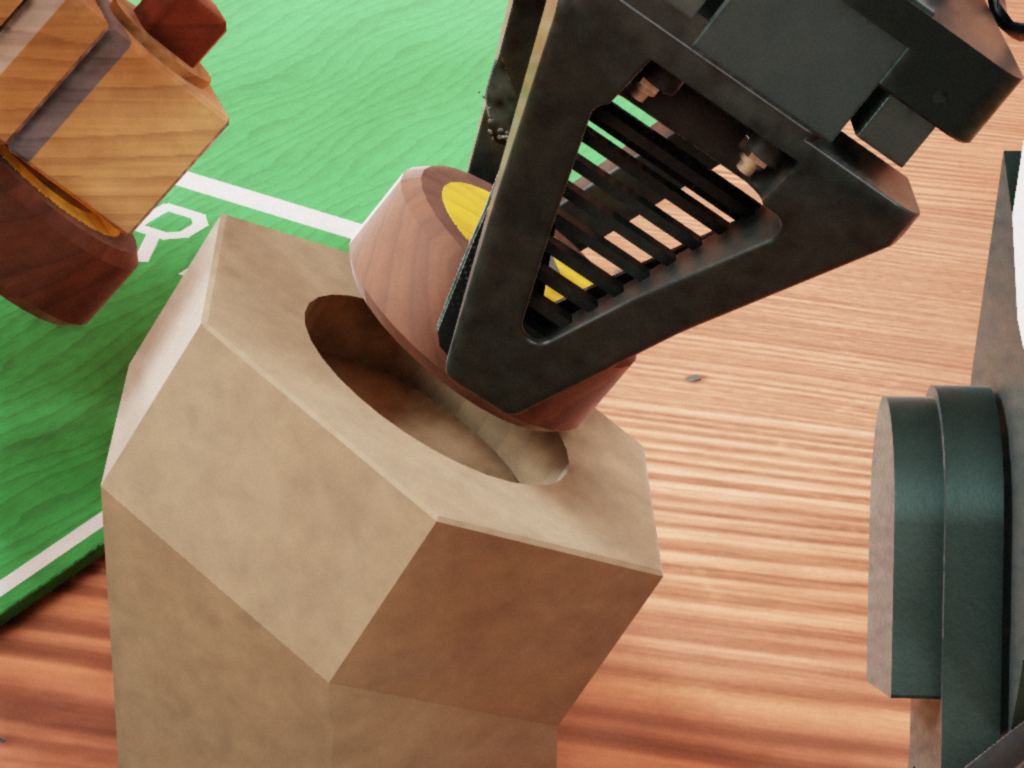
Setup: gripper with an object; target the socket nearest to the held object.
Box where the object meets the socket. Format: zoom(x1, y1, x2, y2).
zoom(230, 150, 810, 730)
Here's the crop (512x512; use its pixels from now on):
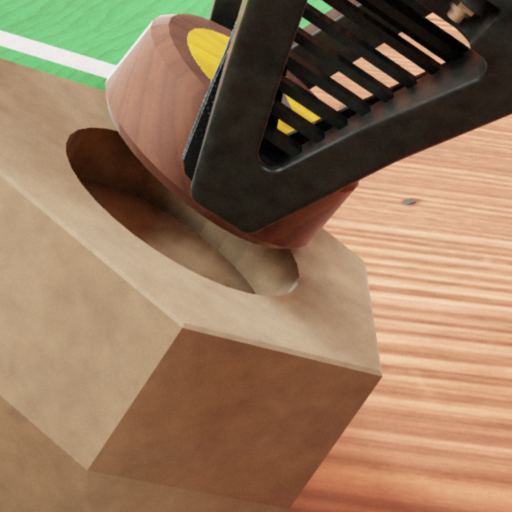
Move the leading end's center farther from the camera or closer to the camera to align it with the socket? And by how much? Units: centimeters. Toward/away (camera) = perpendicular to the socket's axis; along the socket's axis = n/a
Closer, 1.76 cm
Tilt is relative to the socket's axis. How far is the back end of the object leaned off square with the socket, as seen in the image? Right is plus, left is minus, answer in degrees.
6°
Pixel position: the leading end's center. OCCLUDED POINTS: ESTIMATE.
(202, 167)
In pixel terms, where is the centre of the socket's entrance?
(183, 210)
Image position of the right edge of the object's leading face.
(299, 245)
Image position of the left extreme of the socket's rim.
(69, 135)
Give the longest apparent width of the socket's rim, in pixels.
271 px
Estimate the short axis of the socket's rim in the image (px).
93 px
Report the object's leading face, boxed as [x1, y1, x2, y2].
[102, 84, 299, 253]
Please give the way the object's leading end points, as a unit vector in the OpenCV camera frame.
[-0.61, 0.73, 0.32]
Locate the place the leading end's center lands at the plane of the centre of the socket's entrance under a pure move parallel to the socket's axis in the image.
(193, 180)
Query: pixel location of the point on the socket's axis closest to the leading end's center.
(192, 196)
